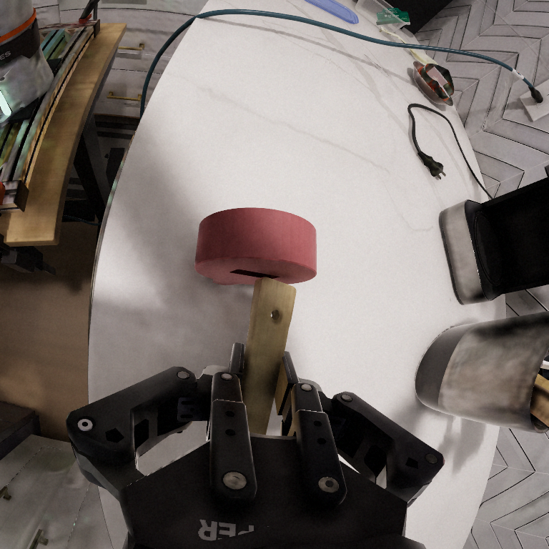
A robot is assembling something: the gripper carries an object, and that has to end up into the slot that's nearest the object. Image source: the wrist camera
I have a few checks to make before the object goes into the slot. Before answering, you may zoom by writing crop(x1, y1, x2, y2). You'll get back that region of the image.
crop(180, 220, 350, 390)
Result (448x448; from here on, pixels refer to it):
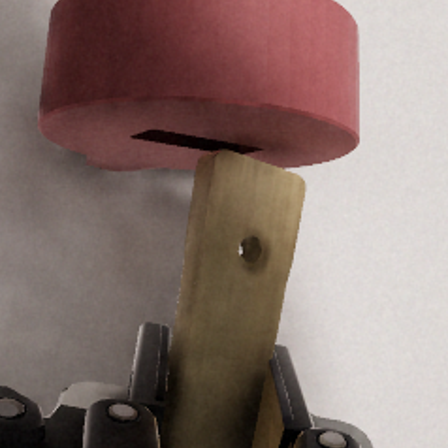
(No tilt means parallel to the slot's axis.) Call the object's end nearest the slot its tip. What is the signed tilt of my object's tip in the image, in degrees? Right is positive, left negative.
7.0°
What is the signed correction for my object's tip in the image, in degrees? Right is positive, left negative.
-7.0°
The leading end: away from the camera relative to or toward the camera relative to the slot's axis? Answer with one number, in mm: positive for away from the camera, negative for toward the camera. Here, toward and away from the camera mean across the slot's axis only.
2
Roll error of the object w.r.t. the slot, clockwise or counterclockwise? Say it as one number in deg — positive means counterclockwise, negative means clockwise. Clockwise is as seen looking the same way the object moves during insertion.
0.3
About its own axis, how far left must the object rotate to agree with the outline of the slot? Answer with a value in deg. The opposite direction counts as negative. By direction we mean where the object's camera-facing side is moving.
-0.3
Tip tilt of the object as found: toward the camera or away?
As found, the tip is tilted 3.6° away from the camera.
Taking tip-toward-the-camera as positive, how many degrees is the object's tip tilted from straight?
-3.6 degrees
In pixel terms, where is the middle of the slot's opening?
(198, 143)
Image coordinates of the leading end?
(254, 162)
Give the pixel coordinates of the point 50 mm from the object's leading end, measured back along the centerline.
(218, 392)
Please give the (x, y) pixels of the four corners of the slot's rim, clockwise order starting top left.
(127, 137), (151, 128), (266, 149), (237, 156)
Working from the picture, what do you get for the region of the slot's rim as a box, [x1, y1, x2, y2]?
[127, 128, 266, 156]
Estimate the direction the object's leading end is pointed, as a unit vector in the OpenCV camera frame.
[0.15, -0.95, 0.27]
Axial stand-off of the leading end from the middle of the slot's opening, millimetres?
3 mm
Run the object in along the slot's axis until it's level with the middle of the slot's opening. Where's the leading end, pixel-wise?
(255, 147)
